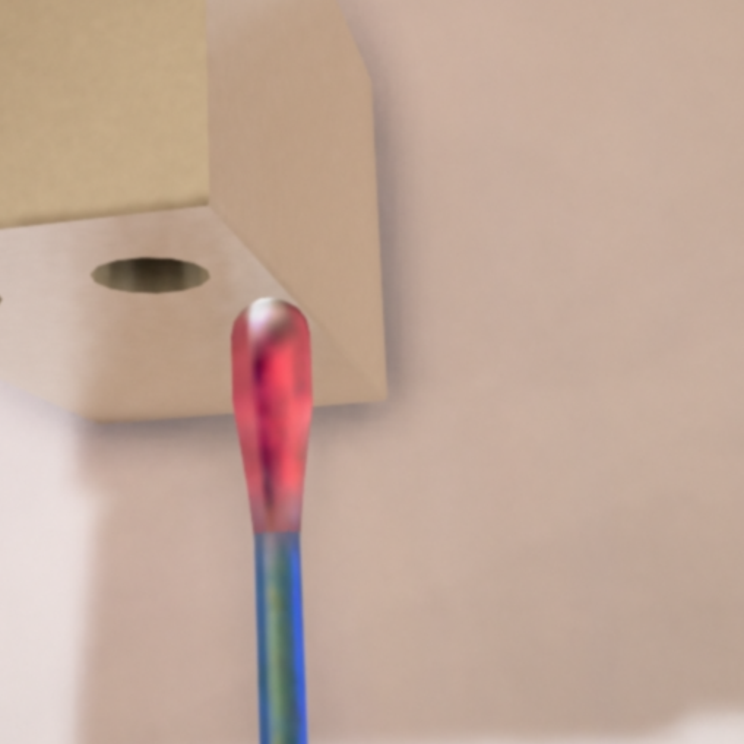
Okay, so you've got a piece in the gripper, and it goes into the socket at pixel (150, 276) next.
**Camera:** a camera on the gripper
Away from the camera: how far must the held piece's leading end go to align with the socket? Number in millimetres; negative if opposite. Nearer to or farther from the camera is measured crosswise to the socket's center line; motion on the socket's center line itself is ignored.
+9.0
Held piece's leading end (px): [269, 298]
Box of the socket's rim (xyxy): [91, 257, 209, 293]
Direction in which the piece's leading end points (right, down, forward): [-0.04, -0.98, 0.22]
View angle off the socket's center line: 73°
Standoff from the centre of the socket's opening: 4.7 mm
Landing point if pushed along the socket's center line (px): [267, 239]
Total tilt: 1°
